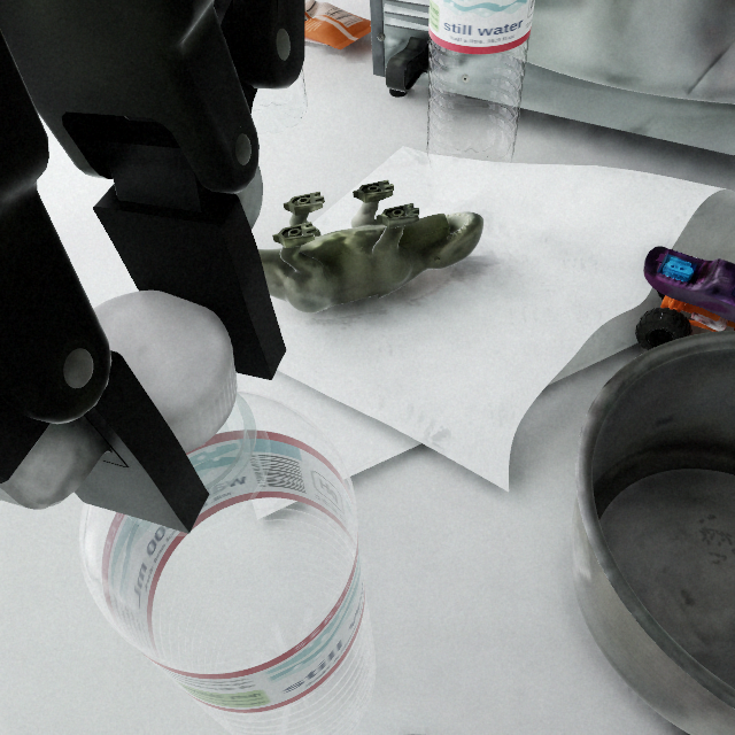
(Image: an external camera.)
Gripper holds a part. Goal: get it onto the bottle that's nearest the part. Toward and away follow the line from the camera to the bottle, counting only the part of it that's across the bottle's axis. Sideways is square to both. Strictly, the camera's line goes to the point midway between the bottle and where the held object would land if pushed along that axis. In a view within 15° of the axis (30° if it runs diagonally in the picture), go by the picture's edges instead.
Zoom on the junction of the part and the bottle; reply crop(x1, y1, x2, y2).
crop(90, 280, 400, 590)
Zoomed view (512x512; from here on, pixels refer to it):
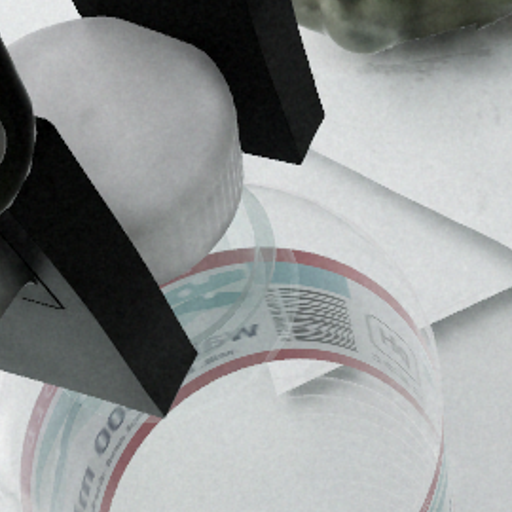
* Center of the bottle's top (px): (152, 260)
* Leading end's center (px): (109, 179)
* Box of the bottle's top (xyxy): [28, 163, 274, 372]
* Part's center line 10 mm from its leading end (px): (93, 125)
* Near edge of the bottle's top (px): (199, 353)
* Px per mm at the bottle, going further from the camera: 6.9
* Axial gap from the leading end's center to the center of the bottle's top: 16 mm
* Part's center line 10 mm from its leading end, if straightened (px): (78, 118)
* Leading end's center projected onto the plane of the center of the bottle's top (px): (150, 259)
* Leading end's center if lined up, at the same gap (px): (111, 180)

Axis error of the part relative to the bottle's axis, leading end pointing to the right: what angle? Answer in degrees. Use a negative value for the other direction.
-6

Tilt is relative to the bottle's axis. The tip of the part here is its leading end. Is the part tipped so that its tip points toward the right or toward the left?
Its tip points toward the left.

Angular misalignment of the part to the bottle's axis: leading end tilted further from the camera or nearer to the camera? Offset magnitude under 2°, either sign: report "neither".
Further

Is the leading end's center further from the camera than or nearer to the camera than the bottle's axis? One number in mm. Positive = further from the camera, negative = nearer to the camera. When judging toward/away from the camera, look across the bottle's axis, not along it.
0

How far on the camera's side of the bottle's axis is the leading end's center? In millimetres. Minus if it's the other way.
0
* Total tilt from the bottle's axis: 10°
